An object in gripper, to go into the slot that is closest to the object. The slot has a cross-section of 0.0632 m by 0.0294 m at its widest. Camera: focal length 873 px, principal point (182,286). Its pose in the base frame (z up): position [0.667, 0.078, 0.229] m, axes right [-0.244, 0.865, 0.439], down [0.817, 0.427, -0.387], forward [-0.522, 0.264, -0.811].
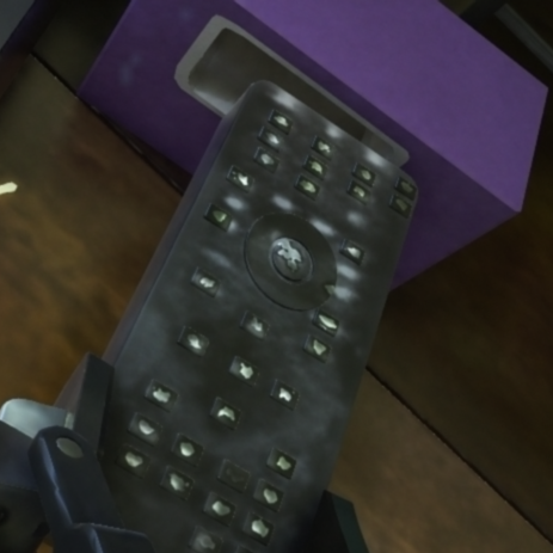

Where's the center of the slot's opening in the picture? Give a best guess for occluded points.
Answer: (287,116)

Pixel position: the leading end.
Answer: (321,147)

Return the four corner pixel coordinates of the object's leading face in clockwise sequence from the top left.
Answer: (264,74), (418,179), (373,213), (228,117)

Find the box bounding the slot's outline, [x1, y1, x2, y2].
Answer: [181, 23, 398, 197]

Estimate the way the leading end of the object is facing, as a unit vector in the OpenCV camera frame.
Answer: [0.36, -0.77, 0.52]

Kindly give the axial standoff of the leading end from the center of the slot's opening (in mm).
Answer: 10.3 mm

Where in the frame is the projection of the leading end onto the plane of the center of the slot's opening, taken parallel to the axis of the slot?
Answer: (331,125)

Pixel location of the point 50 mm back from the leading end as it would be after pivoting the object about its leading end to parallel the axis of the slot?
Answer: (267,272)

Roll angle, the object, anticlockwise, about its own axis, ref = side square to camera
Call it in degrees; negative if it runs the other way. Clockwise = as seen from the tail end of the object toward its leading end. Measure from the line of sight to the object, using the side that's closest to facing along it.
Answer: -18

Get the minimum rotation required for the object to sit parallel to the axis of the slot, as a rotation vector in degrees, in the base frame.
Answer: [0, -2, -2]

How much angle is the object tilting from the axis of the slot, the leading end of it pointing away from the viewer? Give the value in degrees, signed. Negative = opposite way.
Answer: -3

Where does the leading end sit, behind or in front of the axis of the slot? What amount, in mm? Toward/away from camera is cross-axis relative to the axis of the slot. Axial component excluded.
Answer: in front, 3.8 mm

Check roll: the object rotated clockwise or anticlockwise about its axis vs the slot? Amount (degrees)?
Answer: anticlockwise, 1°

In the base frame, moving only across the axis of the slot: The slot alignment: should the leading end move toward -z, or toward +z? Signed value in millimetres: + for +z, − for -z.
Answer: -7.3

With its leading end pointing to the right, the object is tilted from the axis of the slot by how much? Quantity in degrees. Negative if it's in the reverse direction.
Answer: -1

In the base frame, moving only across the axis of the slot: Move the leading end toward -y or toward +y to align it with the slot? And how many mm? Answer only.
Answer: -y, 11.4 mm
